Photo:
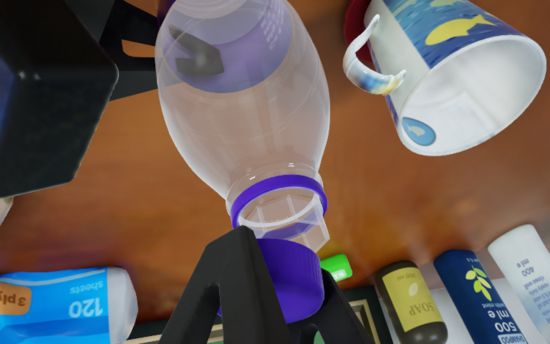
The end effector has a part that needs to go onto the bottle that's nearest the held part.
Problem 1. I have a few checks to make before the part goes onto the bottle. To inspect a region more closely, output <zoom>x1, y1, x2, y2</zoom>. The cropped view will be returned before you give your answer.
<zoom>130, 124, 350, 344</zoom>
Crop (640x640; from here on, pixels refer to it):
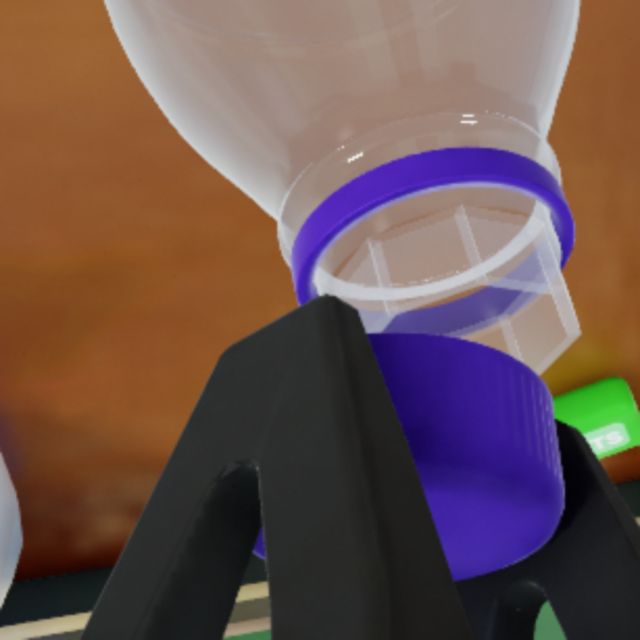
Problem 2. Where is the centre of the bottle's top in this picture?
(462, 350)
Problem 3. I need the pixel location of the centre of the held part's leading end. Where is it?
(395, 413)
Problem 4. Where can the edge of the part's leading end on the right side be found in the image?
(552, 400)
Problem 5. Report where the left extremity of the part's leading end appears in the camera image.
(241, 426)
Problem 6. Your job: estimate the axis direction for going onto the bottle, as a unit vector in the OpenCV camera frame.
[-0.23, -0.74, 0.63]
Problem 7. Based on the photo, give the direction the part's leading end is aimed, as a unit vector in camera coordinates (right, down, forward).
[-0.02, -0.77, 0.64]
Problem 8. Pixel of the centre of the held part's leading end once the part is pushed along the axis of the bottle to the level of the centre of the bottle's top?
(385, 369)
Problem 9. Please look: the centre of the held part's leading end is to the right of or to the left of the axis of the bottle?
Left
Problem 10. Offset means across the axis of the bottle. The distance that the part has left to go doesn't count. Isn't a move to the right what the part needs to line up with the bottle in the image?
Yes
